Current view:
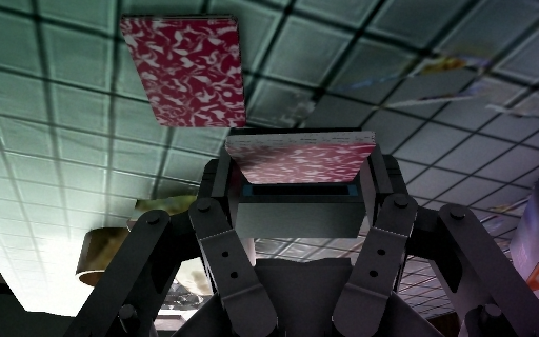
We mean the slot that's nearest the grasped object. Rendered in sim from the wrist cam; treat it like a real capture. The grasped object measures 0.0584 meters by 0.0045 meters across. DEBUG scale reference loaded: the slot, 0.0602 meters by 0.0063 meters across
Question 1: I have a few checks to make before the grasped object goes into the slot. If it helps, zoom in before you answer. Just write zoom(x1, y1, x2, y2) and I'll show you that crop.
zoom(170, 0, 450, 280)
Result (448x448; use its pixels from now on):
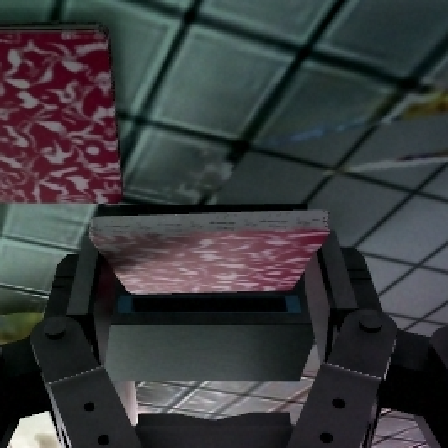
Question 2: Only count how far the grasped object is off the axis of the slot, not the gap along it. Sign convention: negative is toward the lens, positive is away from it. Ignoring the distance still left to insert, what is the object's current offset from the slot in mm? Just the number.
-2.2
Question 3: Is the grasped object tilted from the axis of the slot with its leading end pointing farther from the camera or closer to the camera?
farther
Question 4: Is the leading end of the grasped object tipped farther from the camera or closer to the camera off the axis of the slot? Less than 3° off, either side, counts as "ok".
farther
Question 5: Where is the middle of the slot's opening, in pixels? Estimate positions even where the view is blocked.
x=208, y=304
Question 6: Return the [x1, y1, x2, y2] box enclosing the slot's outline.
[130, 297, 287, 311]
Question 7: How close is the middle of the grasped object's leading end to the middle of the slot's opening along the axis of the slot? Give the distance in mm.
18.5 mm
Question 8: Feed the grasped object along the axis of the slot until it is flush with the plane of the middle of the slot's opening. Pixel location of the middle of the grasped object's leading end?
x=208, y=309
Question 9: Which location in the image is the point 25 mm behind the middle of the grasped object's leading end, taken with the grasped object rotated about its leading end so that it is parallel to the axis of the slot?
x=210, y=249
